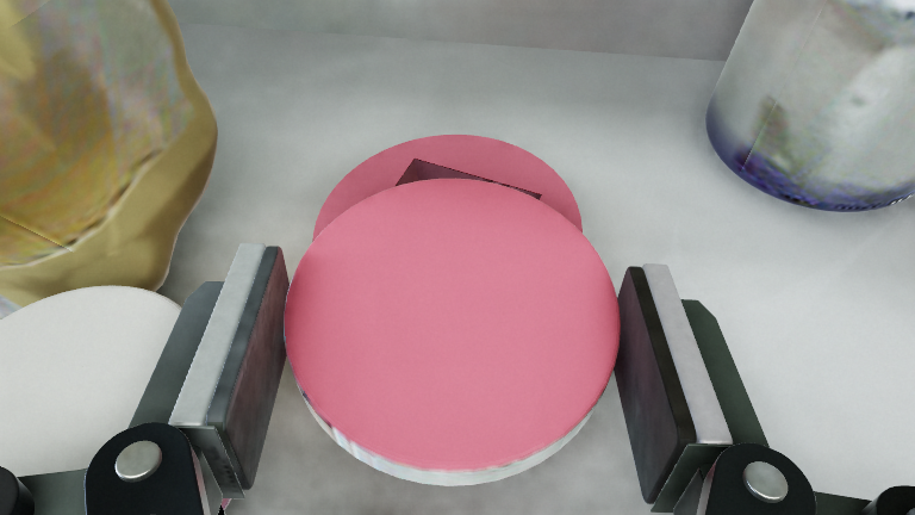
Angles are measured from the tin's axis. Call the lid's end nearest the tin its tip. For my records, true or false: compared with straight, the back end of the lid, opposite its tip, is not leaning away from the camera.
True
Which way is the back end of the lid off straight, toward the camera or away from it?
Toward the camera, by 2°.
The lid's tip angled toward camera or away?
away
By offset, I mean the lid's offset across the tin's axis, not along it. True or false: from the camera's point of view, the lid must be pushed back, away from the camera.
True
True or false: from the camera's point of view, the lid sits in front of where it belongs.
True
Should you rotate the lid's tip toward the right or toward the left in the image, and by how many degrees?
Toward the right, 5°
